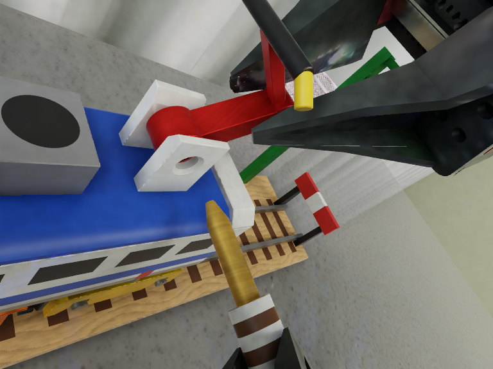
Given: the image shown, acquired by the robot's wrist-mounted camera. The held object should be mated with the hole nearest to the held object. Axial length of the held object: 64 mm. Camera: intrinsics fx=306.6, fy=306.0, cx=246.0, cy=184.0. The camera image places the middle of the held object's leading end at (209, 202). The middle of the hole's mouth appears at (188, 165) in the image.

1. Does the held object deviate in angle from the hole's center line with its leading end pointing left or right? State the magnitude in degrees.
1 degree right
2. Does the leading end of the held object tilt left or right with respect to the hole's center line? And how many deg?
1 degree right
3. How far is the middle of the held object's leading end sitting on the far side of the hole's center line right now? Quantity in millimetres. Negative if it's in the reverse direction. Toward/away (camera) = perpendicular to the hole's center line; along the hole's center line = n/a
4.2
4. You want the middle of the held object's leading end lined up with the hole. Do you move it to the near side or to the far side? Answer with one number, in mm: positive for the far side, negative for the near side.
-4.2
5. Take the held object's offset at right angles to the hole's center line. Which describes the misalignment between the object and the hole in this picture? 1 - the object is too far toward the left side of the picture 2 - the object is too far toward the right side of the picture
2
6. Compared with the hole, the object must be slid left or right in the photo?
Left
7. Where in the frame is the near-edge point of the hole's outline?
(185, 159)
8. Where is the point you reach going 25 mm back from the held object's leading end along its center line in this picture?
(236, 270)
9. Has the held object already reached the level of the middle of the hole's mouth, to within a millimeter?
no
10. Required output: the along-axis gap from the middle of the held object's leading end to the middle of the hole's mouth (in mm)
14.4
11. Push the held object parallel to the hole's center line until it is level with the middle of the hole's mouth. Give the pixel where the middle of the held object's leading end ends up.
(196, 168)
